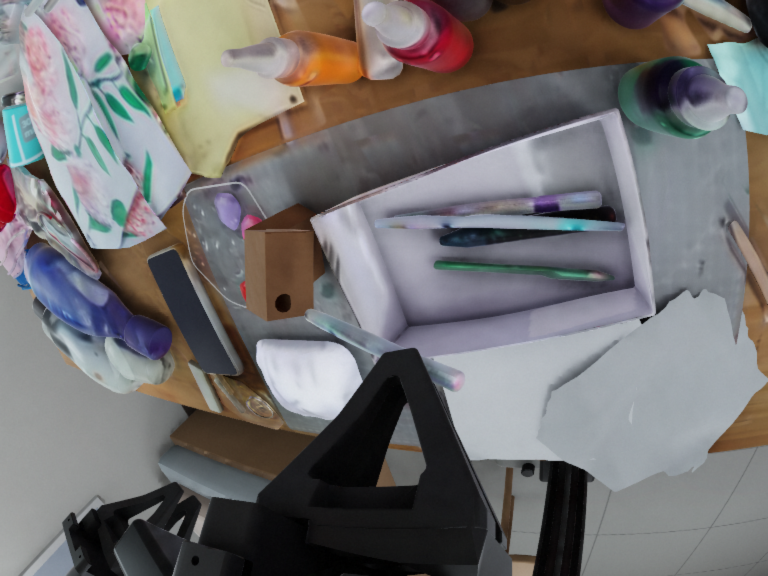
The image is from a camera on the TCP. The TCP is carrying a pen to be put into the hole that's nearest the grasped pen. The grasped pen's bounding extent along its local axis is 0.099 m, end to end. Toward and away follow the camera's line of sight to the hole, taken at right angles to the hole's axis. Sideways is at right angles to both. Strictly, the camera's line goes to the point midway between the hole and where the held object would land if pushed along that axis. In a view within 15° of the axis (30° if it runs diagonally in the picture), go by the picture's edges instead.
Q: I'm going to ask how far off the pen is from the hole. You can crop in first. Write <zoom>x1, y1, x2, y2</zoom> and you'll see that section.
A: <zoom>260, 250, 370, 360</zoom>
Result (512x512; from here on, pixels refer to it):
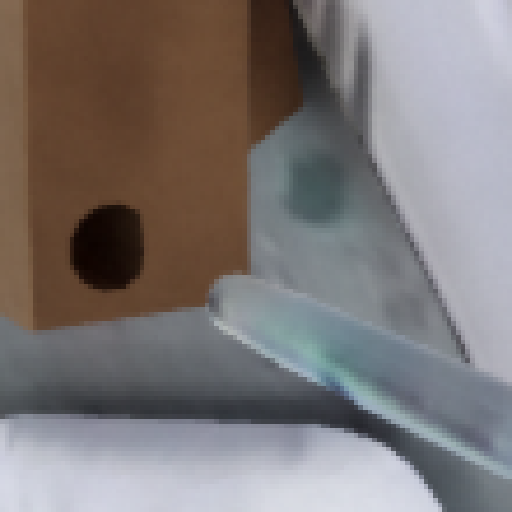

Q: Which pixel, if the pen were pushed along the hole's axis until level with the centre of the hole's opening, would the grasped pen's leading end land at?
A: (132, 254)

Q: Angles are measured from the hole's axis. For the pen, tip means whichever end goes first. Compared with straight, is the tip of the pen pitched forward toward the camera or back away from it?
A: The tip is pitched forward toward the camera.

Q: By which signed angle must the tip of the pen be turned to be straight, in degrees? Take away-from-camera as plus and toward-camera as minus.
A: +5°

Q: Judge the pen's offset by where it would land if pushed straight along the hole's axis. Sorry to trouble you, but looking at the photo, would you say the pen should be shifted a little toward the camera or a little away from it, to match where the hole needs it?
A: toward

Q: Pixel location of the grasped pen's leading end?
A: (224, 297)

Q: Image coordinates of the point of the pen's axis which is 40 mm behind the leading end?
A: (446, 403)

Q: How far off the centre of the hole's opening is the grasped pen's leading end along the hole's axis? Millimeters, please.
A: 24.7 mm

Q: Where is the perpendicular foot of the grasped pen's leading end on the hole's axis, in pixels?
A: (202, 290)

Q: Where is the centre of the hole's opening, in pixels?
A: (111, 247)
